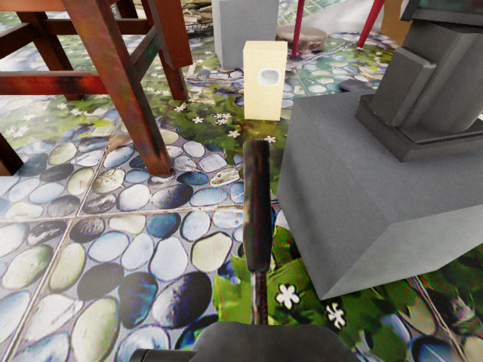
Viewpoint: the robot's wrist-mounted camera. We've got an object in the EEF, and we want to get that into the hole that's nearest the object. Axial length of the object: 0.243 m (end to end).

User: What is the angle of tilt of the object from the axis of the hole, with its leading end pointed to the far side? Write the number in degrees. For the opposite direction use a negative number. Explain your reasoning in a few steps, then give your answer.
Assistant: Leading end at (256, 145)
50 mm back along its center line: (257, 186)
If it were straight, that would be at (252, 179)
The difference has a component of 7.7 px to the far side
At about 0.71 px/mm, that's 7.7 / 0.71 = 10.8 mm
Its tail end leans asin(10.8 / 50) = 12° that way, so its leading end points to the near side
So: -12
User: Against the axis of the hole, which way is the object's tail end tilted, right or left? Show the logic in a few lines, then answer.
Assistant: Leading end at (256, 145)
50 mm back along its center line: (257, 186)
If it were straight, that would be at (252, 179)
The difference has a component of 5.7 px right
At about 1.07 px/mm, that's 5.7 / 1.07 = 5.3 mm
Its tail end leans asin(5.3 / 50) = 6° that way, so its leading end points left
So: Right
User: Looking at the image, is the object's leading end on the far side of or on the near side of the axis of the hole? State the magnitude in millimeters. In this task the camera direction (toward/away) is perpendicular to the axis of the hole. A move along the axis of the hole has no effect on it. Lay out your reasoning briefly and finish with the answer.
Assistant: Leading end at (256, 145), hole at (269, 77)
Gap along the axis ≈ 205.8 mm
Pushed straight in, it lands at (267, 67)
Its miss has a component of 9.8 px to the near side
Scale that way ≈ 0.61 px/mm
Offset = 9.8 / 0.61 = 16.1 mm
So: 16.1 mm to the near side
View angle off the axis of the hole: 23 degrees
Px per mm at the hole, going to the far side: 0.6
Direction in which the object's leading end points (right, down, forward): [0.03, -0.87, 0.49]
